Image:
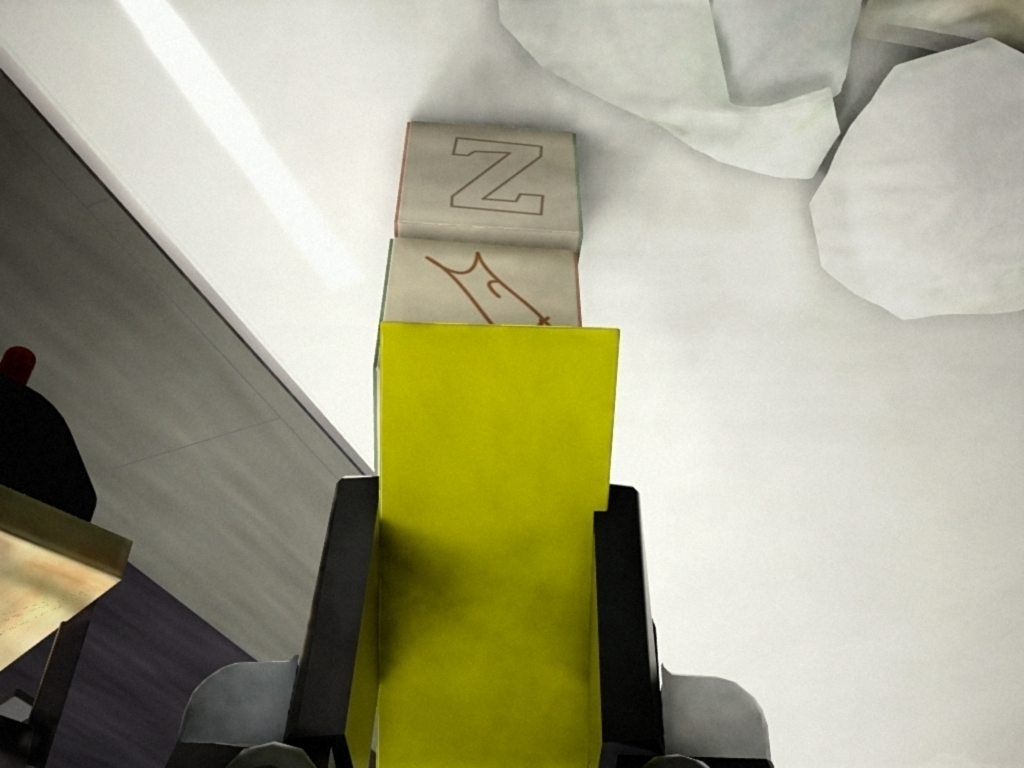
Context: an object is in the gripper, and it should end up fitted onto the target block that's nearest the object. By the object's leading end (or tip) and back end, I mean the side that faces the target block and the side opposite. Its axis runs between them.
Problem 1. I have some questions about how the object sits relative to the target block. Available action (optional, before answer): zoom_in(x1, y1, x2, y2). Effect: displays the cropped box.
zoom_in(230, 170, 790, 730)
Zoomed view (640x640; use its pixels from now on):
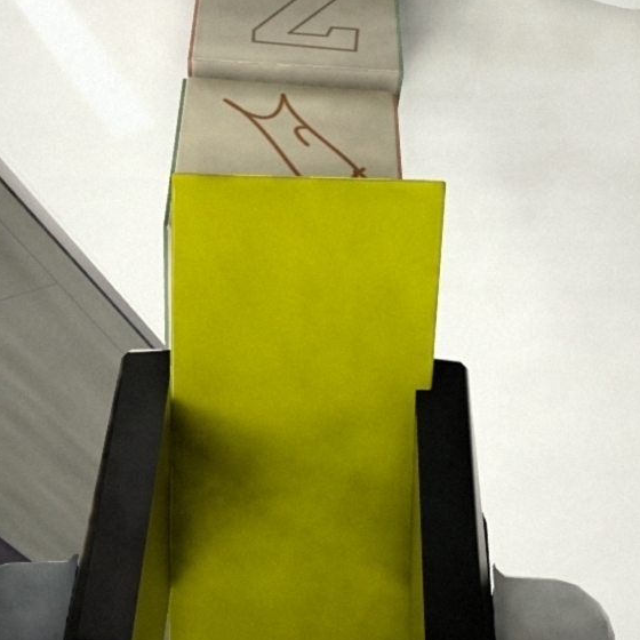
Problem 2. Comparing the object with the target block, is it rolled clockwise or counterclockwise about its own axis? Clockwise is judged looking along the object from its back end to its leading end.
counterclockwise
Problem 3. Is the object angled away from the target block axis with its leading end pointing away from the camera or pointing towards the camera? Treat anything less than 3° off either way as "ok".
away
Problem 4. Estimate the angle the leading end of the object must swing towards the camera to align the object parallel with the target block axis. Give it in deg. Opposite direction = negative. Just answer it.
+10
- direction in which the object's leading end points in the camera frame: [0.01, -0.61, 0.79]
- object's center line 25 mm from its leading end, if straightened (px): (299, 561)
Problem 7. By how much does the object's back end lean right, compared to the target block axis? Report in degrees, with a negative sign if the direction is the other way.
-1
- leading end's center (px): (301, 376)
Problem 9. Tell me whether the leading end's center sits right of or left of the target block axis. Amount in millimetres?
right, 3.3 mm
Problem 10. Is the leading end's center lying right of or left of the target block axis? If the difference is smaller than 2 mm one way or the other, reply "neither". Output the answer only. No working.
right
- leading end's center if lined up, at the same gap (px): (275, 386)
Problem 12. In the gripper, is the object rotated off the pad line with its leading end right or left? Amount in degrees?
left, 1°
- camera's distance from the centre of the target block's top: 15.1 cm
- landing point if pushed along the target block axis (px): (303, 299)
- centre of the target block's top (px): (278, 309)
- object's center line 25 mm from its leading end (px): (296, 540)
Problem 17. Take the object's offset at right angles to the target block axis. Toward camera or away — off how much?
2.2 mm toward the camera.
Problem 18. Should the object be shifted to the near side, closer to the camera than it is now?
No
